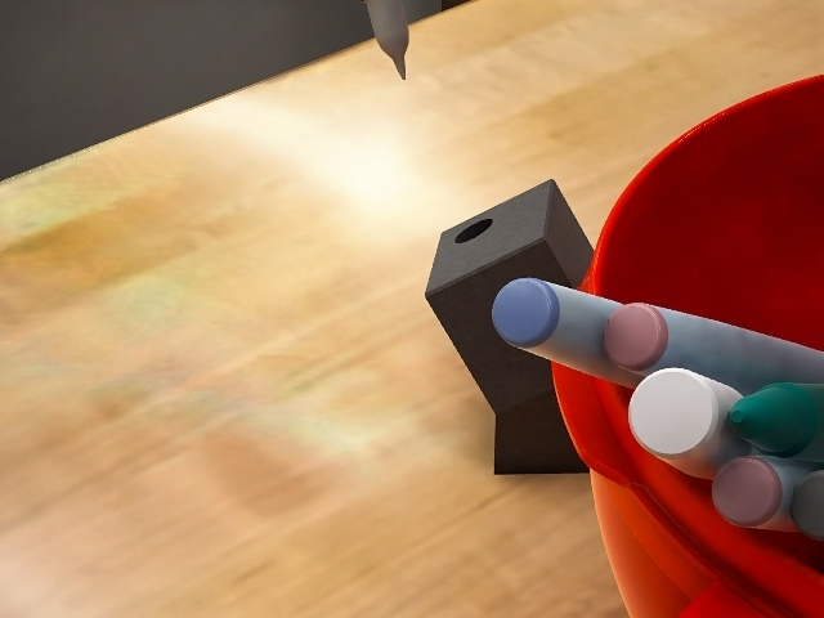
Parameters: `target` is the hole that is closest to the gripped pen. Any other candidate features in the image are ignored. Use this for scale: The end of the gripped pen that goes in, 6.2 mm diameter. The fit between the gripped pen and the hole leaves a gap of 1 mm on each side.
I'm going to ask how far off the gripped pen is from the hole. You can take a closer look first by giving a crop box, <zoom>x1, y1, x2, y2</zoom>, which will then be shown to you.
<zoom>300, 0, 630, 330</zoom>
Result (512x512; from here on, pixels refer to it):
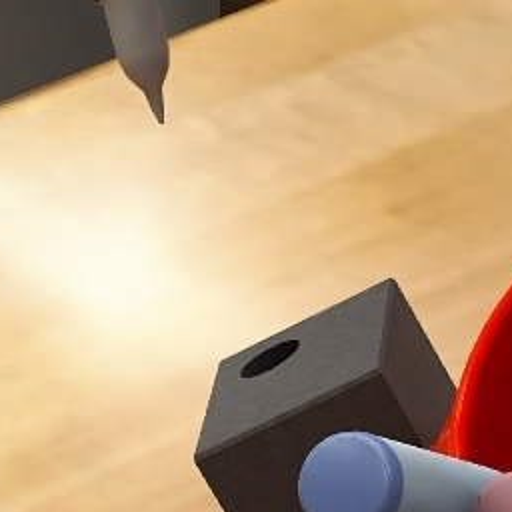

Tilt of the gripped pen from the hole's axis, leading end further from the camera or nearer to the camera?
Nearer

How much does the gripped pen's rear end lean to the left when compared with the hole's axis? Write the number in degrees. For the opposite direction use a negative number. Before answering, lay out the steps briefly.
Leading end at x=161, y=123
10 mm back along its center line: x=139, y=38
If it were straight, that would be at x=117, y=48
The difference has a component of 23.8 px to the right
At about 8.9 px/mm, that's 23.8 / 8.9 = 2.7 mm
Its rear end leans asin(2.7 / 10) = 16° that way, so its leading end points to the left
Answer: -16

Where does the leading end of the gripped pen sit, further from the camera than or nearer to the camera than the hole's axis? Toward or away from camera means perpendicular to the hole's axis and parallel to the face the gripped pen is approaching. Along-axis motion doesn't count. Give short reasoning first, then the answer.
Leading end at x=161, y=123, hole at x=269, y=359
Gap along the axis ≈ 31.7 mm
Pushed straight in, it lands at x=296, y=356
Its miss has a component of 11.2 px nearer to the camera
Scale that way ≈ 2.45 px/mm
Offset = 11.2 / 2.45 = 4.6 mm
Answer: Nearer

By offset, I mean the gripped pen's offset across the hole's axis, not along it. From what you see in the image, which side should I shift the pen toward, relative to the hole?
The left

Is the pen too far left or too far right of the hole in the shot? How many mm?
Right, 2.9 mm
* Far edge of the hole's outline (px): x=265, y=350
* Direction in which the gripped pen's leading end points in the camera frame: [0.26, 0.97, 0.02]
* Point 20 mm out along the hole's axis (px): x=185, y=215
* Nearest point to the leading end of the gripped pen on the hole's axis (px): x=135, y=129
